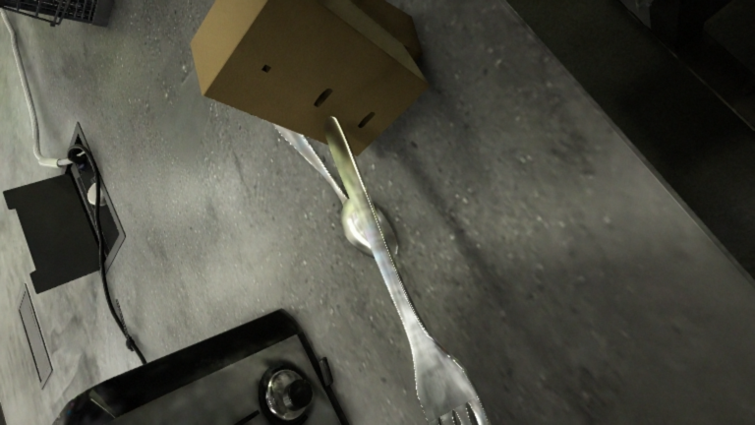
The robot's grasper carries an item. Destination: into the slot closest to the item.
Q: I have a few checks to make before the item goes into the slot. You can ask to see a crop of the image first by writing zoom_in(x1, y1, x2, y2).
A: zoom_in(260, 50, 390, 180)
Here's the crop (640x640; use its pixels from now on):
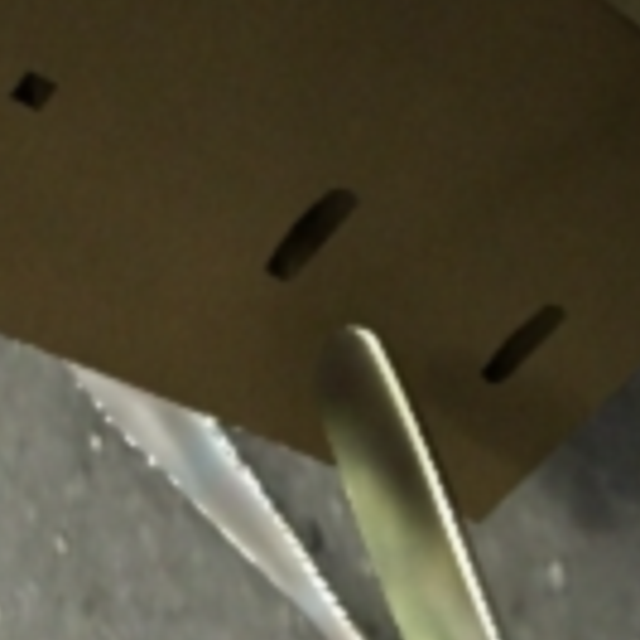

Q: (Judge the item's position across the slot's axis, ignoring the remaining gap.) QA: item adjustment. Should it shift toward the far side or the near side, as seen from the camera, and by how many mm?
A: Near side, 7.9 mm

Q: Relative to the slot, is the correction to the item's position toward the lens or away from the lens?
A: Toward the lens

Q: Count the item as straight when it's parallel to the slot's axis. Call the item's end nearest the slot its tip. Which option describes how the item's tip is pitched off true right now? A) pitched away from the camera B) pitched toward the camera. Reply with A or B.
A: A

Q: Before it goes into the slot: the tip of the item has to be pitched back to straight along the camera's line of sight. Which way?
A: Toward the lens
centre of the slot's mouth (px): (309, 233)
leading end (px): (334, 342)
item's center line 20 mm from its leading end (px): (384, 460)
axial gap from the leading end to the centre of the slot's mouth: 8.0 mm
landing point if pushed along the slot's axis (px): (312, 291)
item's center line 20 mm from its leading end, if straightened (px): (392, 476)
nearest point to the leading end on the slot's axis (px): (332, 284)
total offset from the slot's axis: 8.2 mm
